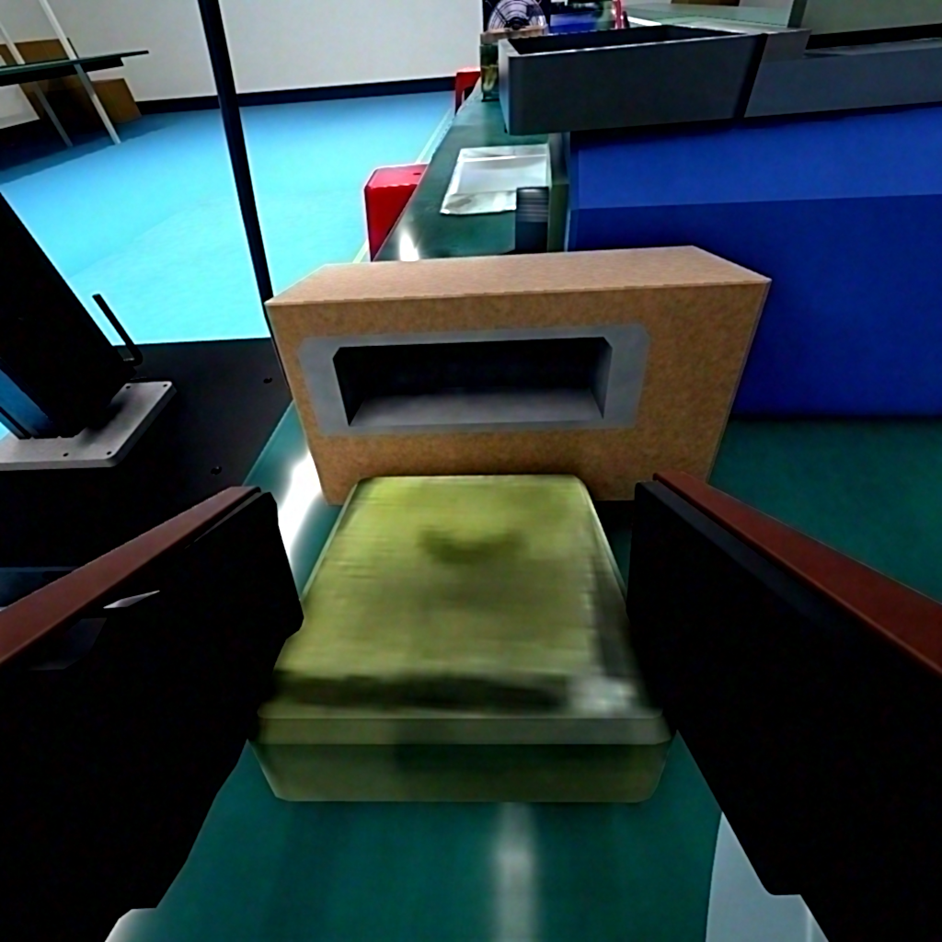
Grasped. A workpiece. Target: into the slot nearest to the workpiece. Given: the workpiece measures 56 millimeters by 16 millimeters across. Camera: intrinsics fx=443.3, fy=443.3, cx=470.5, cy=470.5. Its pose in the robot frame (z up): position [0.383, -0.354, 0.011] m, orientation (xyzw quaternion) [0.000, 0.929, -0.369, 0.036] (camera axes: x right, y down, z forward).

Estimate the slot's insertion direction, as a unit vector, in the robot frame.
[0.00, -0.98, -0.20]
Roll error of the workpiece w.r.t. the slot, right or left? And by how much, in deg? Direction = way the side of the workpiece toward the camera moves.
1 degree right
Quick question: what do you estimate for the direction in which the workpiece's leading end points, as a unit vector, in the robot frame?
[0.03, -0.96, -0.29]
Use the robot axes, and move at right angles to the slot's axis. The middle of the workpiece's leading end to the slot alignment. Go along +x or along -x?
-x
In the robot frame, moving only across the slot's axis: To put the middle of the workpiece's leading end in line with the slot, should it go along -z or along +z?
+z
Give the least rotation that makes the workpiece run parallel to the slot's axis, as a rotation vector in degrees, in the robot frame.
[-5, 0, -2]
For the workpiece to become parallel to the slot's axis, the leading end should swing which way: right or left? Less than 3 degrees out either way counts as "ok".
ok
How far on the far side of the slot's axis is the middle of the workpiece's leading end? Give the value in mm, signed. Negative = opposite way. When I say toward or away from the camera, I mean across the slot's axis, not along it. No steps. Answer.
+30.3
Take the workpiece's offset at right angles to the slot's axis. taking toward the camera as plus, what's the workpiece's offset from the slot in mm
-30.3 mm
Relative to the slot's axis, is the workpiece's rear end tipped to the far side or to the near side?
near side
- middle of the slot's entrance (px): [471, 384]
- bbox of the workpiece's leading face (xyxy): [358, 471, 578, 526]
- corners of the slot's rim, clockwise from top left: [329, 347], [614, 336], [603, 419], [348, 426]
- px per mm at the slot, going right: 4.6
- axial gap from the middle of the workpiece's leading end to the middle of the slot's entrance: 2.6 mm
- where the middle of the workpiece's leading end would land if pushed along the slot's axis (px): [469, 493]
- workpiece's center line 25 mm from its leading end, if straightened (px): [463, 575]
